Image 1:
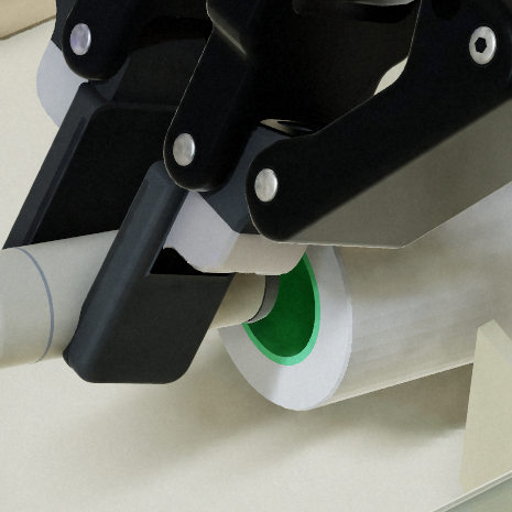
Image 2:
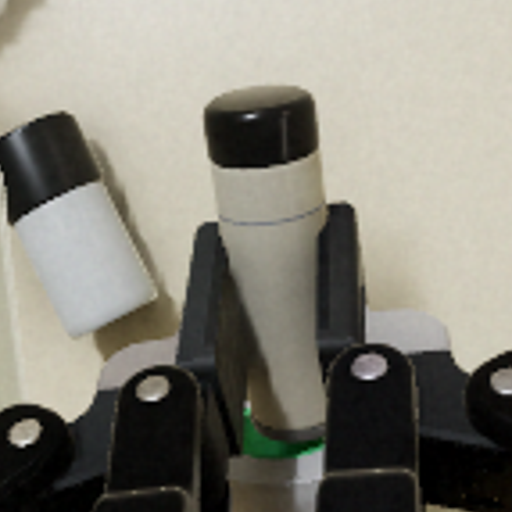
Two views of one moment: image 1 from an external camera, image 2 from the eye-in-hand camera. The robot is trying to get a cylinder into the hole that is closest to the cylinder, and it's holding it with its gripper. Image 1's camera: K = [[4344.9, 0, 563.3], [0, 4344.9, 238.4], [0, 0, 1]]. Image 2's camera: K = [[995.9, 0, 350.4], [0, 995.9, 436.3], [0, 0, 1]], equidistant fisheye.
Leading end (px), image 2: (300, 415)
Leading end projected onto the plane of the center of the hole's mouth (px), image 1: (270, 258)
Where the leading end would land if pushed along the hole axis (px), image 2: (304, 435)
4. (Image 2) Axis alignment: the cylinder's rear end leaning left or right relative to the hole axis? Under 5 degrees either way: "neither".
neither
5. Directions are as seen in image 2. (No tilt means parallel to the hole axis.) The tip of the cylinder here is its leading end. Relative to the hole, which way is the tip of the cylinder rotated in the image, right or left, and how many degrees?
Left, 3 degrees
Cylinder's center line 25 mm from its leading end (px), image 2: (283, 294)
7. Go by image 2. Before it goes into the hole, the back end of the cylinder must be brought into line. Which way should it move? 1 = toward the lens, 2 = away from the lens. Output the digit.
2
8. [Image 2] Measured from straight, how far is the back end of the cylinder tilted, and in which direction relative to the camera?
2°, toward the camera
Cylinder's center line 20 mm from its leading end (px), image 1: (142, 283)
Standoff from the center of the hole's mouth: 0.0043 m
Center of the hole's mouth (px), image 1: (274, 291)
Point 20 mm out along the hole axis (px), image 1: (172, 318)
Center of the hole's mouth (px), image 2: (291, 423)
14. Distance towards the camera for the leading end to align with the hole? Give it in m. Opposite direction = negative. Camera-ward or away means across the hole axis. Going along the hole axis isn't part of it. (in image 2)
-0.0050
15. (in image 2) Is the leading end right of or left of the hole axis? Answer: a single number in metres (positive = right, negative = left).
0.0019
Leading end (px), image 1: (249, 264)
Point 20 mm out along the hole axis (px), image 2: (272, 330)
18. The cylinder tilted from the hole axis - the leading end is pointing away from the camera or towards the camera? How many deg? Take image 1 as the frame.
1 degree towards
